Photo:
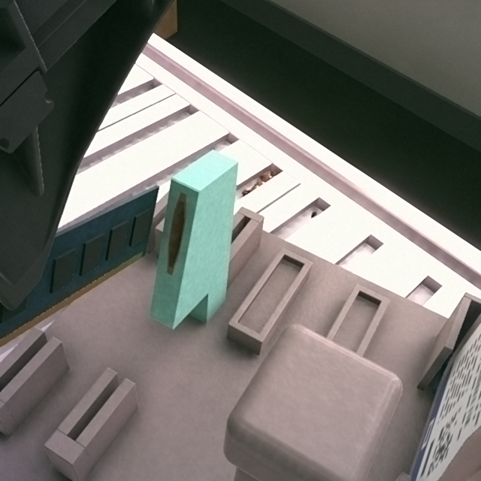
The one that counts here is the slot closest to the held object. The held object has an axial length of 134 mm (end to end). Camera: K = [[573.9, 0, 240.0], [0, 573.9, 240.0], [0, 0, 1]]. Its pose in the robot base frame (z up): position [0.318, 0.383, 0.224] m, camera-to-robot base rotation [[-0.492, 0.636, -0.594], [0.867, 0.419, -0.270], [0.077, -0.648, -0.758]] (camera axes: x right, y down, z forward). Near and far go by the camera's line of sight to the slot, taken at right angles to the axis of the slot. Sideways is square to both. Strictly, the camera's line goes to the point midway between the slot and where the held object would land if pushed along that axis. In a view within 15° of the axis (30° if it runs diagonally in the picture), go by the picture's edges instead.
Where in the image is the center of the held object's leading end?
(150, 221)

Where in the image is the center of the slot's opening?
(176, 235)

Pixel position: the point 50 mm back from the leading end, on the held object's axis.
(54, 276)

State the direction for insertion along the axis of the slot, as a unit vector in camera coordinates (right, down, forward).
[0.46, -0.45, 0.77]

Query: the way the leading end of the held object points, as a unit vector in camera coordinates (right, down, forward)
[0.45, -0.36, 0.82]

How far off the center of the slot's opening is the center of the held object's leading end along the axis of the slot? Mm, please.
2.5 mm

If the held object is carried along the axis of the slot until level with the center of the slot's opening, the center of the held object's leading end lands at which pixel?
(154, 218)

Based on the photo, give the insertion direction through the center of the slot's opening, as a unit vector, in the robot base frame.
[-0.97, 0.00, -0.25]

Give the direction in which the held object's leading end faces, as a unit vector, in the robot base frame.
[-0.93, 0.02, -0.36]

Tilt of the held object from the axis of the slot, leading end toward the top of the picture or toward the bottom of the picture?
Down

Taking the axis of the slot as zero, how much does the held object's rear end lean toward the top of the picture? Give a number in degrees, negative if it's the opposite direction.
4

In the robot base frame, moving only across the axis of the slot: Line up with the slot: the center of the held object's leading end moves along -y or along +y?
+y

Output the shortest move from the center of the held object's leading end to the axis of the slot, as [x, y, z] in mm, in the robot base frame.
[0.7, 10.1, -2.8]

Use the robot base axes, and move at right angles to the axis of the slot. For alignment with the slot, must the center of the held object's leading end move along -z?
Yes

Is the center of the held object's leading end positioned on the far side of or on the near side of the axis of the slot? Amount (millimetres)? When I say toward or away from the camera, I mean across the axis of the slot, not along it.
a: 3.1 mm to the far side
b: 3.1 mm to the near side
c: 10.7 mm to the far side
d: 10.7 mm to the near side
a

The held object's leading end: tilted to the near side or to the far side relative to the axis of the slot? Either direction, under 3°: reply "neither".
Far side

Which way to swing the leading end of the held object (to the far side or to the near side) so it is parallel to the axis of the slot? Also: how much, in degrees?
Near side, 5°
